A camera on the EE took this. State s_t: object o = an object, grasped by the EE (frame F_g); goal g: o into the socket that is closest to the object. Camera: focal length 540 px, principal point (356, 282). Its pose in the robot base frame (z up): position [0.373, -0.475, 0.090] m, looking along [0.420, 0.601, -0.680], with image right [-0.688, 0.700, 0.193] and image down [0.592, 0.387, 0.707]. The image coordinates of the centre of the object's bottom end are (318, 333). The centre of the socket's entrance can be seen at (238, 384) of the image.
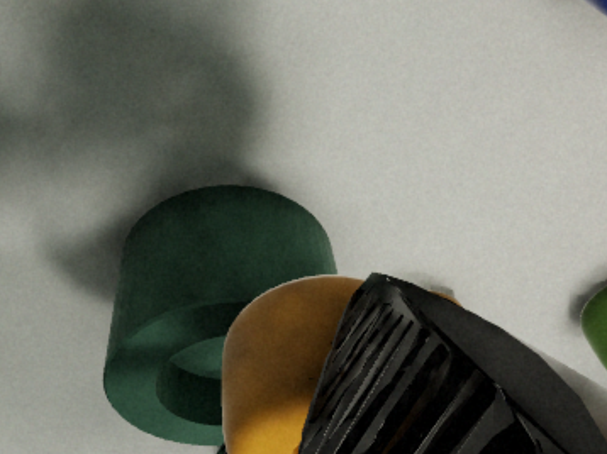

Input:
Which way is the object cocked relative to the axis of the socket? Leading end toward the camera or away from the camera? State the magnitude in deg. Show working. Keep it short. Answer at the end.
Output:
Leading end at (318, 333)
10 mm back along its center line: (328, 390)
If it were straight, that would be at (329, 389)
The difference has a component of 0.4 px away from the camera
At about 4.11 px/mm, that's 0.4 / 4.11 = 0.1 mm
Its rear end leans asin(0.1 / 10) = 1° that way, so its leading end points toward the camera
Final answer: toward, 1 deg

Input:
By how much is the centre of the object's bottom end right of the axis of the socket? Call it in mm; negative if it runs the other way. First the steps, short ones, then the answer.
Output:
Leading end at (318, 333), socket at (238, 384)
Gap along the axis ≈ 8.8 mm
Pushed straight in, it lands at (310, 290)
Its miss has a component of 81.8 px right
Scale that way ≈ 5.89 px/mm
Offset = 81.8 / 5.89 = 13.9 mm
Final answer: 13.9

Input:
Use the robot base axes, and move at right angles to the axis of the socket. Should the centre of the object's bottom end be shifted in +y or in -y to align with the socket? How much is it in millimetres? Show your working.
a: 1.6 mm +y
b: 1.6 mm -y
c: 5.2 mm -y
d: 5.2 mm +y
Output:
Move right ≈ -13.9 mm, along [-0.67, 0.74, 0.00]
Move away from the camera ≈ 23.1 mm, along [0.74, 0.67, 0.00]
y: -13.9 × 0.74 + 23.1 × 0.67 = 5.2 mm
Final answer: d

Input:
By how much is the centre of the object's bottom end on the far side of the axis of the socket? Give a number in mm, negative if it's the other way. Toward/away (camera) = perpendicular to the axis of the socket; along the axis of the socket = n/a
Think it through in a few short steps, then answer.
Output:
Leading end at (318, 333), socket at (238, 384)
Gap along the axis ≈ 8.8 mm
Pushed straight in, it lands at (310, 290)
Its miss has a component of 83.7 px toward the camera
Scale that way ≈ 3.63 px/mm
Offset = 83.7 / 3.63 = 23.1 mm
Final answer: -23.1

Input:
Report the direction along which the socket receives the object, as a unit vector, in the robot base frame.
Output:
[0.00, 0.00, -1.00]

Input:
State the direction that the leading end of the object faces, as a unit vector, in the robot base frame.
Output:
[-0.02, 0.00, -1.00]

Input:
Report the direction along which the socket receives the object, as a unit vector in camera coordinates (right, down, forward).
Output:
[-0.19, -0.71, 0.68]

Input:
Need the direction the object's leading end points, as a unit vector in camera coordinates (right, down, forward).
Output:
[-0.18, -0.72, 0.67]
